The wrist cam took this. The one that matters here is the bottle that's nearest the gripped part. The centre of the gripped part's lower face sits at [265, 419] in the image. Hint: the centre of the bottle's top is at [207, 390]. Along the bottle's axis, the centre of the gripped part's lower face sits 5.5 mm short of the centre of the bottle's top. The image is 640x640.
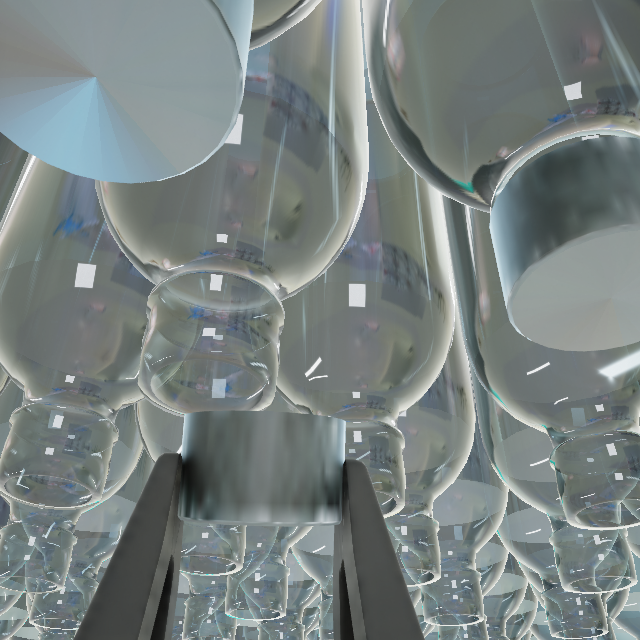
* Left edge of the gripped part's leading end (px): [184, 416]
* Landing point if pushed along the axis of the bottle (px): [267, 392]
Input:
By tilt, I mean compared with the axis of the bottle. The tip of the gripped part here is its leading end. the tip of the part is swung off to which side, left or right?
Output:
left
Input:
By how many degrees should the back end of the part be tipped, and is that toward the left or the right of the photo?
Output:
2°, toward the left.
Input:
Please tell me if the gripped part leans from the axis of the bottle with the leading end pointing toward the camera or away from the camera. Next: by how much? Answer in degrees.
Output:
Toward, 22°
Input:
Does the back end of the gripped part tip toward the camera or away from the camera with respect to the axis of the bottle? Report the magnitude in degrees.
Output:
Away, 22°
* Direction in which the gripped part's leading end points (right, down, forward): [0.03, -0.97, 0.24]
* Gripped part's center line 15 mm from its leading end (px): [261, 508]
